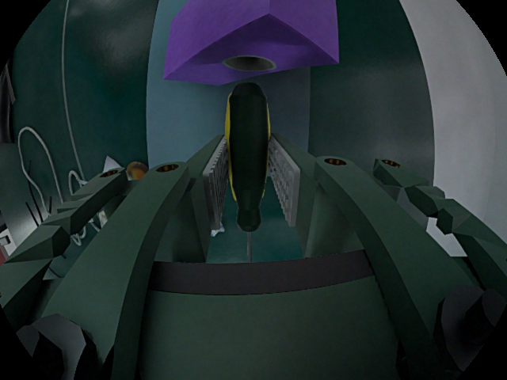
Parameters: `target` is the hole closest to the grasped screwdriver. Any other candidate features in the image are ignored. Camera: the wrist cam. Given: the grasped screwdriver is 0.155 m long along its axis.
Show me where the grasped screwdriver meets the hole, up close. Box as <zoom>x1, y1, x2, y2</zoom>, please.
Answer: <zoom>130, 20, 360, 250</zoom>
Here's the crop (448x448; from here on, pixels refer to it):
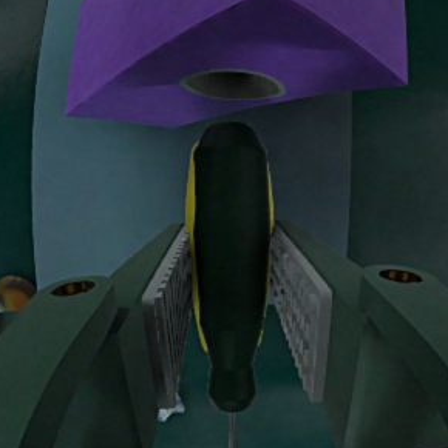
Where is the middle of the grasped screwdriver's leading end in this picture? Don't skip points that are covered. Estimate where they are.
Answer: (229, 123)
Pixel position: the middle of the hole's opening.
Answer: (233, 86)
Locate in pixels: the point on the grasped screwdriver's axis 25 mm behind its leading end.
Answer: (229, 200)
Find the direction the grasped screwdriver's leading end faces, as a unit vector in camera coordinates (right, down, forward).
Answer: [0.00, -0.97, -0.26]
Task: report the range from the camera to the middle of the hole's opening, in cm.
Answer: 12.4 cm
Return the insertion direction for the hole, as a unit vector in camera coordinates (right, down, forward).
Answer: [0.06, -0.95, -0.31]
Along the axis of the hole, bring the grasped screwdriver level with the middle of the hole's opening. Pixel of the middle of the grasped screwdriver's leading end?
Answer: (231, 87)
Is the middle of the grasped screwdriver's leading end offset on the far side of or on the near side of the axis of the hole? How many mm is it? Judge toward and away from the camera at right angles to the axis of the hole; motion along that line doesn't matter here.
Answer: Far side, 0.6 mm
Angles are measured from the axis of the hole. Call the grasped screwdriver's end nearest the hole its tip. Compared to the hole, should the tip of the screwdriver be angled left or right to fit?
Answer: Right.
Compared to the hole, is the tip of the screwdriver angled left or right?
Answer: Left.
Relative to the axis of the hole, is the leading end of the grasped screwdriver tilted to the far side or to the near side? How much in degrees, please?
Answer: Far side, 4 degrees
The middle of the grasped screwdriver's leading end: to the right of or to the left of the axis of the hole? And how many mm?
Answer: Left, 0.5 mm
